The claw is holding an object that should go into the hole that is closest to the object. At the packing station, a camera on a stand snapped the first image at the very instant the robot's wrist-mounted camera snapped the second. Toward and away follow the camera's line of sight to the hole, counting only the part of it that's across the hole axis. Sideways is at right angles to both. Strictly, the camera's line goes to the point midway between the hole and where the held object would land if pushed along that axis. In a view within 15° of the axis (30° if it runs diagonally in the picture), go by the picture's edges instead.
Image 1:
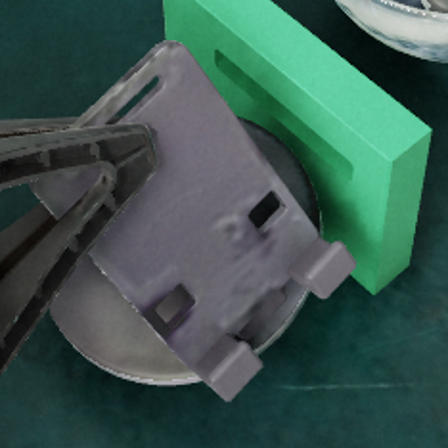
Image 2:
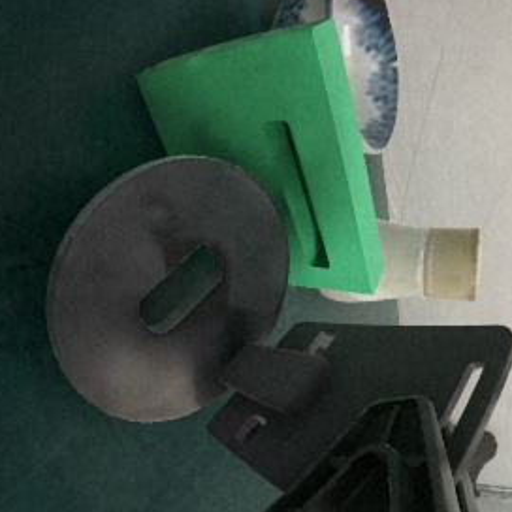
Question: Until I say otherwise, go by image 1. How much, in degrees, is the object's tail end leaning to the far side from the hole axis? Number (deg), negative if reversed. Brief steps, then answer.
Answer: If it were straight, the object would be seen about 65° from end-on
It's seen about 78° from end-on
Its tail end leans 78 - 65 = 13° to the far side, so its leading end points to the near side
So: +13

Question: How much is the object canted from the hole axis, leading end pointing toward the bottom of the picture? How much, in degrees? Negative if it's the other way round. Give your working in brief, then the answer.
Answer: Leading end at [280, 141]
50 mm back along its center line: [166, 255]
If it were straight, that would be at [157, 234]
The difference has a component of 23.2 px toward the bottom of the picture
At about 3.36 px/mm, that's 23.2 / 3.36 = 6.9 mm
Its tail end leans asin(6.9 / 50) = 8° that way, so its leading end points toward the top of the picture
So: -8

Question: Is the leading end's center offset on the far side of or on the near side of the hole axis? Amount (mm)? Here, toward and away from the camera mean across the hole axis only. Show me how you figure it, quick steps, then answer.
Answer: Image 1: leading end at [280, 141], hole at [281, 113]
Image 2: leading end at [277, 215], hole at [299, 203]
Let g be the gap along the axis, d the offset away from image 1's camera, and s the offset downward in image 1
s ≈ 6.7 mm
In image 1 it looks 5.5 mm out along the axis: 0.9 g + 0.43 d = 5.5
In image 2 it looks -4.0 mm across the axis (right is positive): -0.97 d + 0.25 s = -4.0
Solving: g = 3.3 mm, d = 5.9 mm
So: 5.9 mm to the far side

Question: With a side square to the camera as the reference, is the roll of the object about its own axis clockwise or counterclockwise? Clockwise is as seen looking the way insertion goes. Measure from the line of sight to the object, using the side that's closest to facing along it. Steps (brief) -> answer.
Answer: Across its leading end, its midline runs from [255, 120] to [305, 162]
Square to the camera, that would run from [255, 116] to [305, 166]
So it's rolled about 24° counterclockwise
So: counterclockwise
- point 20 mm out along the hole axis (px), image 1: [233, 148]
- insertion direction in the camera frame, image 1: [0.73, -0.50, 0.45]
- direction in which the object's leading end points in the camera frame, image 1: [0.69, -0.67, 0.27]
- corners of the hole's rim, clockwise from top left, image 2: [260, 122], [287, 119], [331, 269], [308, 266]
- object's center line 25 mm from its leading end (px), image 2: [229, 260]
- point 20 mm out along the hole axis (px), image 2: [273, 240]
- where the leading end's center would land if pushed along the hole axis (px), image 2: [281, 209]
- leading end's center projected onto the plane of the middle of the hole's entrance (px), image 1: [287, 135]
